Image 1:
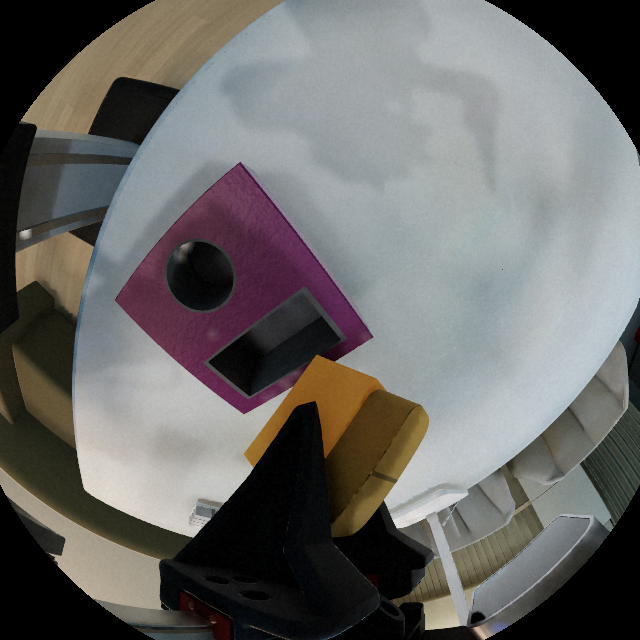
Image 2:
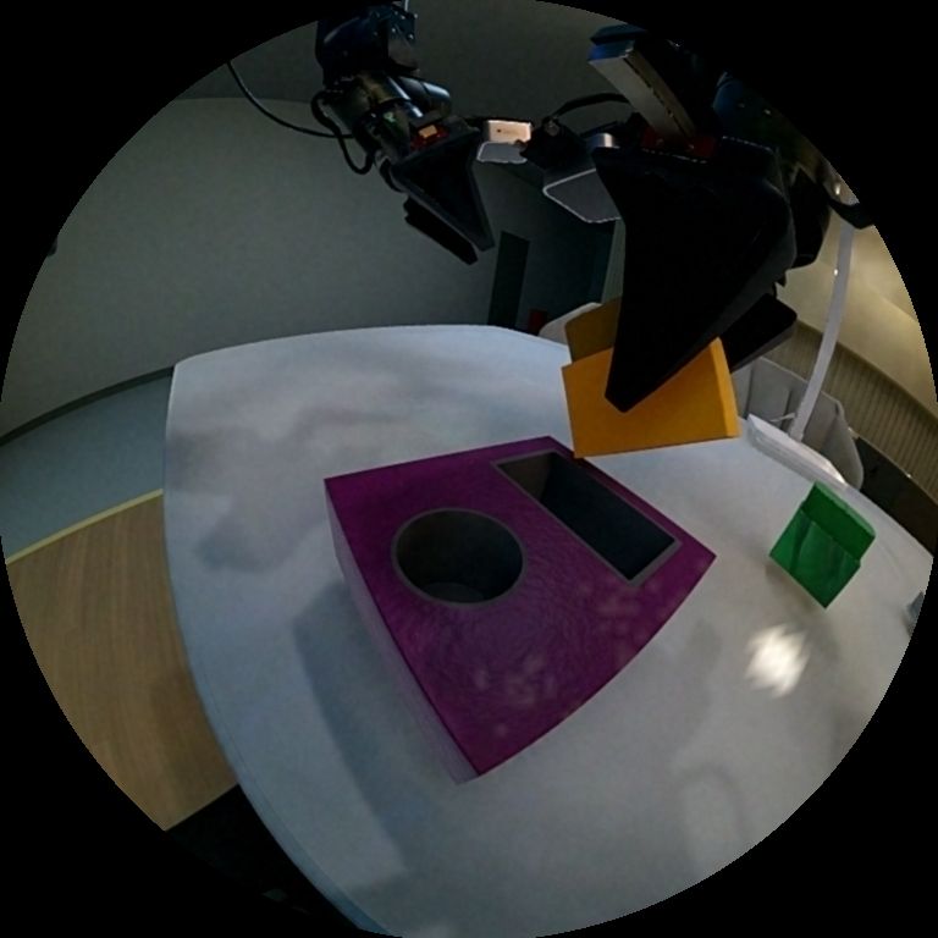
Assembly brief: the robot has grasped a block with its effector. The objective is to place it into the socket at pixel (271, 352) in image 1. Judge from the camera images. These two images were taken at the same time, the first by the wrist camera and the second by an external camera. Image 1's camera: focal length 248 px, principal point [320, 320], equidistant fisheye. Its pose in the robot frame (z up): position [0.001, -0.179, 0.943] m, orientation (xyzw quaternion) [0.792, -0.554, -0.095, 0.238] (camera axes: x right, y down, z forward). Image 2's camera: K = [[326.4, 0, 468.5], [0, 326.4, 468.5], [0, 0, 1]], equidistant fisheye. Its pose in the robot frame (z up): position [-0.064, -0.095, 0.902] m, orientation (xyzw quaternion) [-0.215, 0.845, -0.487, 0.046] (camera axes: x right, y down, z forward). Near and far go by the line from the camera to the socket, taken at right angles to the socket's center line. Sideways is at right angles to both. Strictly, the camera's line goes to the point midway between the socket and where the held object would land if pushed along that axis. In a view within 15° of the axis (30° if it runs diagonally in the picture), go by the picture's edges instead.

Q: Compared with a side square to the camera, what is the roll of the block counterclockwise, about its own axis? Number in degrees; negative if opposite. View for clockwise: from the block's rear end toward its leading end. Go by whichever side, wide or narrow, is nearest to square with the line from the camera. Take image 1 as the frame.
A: +4.3
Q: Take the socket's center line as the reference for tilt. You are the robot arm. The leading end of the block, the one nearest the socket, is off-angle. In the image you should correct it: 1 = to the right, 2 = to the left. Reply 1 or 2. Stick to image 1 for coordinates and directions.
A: 1
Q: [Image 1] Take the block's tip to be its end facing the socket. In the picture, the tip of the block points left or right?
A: left
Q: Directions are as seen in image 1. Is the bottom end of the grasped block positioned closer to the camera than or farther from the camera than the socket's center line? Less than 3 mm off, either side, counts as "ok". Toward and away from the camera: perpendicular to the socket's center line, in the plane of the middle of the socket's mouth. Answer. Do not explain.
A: farther
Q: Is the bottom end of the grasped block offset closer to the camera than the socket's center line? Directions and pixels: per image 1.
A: no
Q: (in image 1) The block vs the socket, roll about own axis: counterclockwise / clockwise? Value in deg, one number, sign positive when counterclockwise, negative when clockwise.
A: +1.5
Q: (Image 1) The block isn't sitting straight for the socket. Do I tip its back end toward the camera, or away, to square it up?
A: Away
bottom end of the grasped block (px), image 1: [298, 417]
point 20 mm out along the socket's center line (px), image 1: [269, 378]
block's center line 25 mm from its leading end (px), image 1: [330, 440]
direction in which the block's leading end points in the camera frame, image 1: [-0.62, -0.14, 0.77]
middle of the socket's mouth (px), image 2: [585, 502]
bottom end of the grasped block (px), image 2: [659, 447]
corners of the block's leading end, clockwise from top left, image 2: [573, 458], [728, 436], [741, 436], [612, 454]
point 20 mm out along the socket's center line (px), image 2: [604, 452]
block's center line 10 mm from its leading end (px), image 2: [655, 421]
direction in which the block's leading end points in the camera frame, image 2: [0.12, 0.99, -0.02]
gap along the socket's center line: 20.6 mm
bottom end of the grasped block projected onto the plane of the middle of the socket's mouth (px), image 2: [639, 492]
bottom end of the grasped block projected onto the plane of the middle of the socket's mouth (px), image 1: [297, 389]
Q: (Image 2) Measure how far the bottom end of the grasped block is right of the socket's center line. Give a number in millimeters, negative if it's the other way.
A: +17.6
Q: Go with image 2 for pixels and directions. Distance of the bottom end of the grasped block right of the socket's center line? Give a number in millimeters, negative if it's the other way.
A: +17.6
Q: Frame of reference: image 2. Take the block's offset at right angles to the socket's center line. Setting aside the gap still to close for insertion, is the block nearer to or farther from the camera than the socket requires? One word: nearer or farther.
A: farther
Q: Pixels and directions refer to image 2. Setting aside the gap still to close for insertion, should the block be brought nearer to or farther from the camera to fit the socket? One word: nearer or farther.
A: nearer
